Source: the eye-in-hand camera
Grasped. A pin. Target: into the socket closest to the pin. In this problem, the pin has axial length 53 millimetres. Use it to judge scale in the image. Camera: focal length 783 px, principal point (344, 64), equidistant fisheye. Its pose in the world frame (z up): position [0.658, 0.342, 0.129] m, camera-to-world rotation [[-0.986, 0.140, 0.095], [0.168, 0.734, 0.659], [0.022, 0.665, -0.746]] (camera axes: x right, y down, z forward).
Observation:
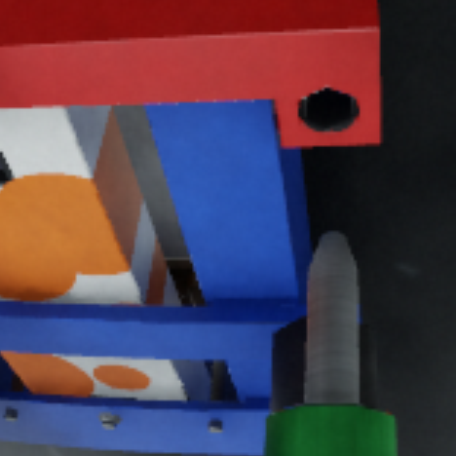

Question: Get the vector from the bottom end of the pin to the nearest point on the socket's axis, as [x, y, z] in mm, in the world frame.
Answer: [1.3, 4.4, 0.0]

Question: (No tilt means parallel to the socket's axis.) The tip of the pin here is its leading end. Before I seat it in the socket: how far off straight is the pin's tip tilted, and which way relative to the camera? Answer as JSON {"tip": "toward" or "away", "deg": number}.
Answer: {"tip": "toward", "deg": 6}

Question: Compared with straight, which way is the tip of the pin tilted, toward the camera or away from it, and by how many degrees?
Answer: Toward the camera, 6°

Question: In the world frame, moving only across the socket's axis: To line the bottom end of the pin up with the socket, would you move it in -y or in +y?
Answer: +y

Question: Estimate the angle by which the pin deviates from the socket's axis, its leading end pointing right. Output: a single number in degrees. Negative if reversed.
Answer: 1

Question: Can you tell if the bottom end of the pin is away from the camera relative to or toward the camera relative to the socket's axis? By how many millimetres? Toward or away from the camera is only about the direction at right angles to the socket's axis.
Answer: toward, 4.6 mm

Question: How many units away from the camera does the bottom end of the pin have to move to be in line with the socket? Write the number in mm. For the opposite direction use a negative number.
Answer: 4.6

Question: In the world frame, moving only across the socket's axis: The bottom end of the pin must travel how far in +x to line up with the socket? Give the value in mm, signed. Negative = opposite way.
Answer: 1.3

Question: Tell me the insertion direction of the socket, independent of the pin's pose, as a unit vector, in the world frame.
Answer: [0.00, 0.00, -1.00]
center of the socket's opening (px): (328, 112)
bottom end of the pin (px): (333, 235)
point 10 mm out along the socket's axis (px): (329, 161)
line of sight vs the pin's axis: 60 degrees
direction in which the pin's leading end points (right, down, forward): [0.00, -0.74, 0.67]
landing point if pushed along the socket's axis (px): (331, 90)
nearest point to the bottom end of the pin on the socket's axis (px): (330, 256)
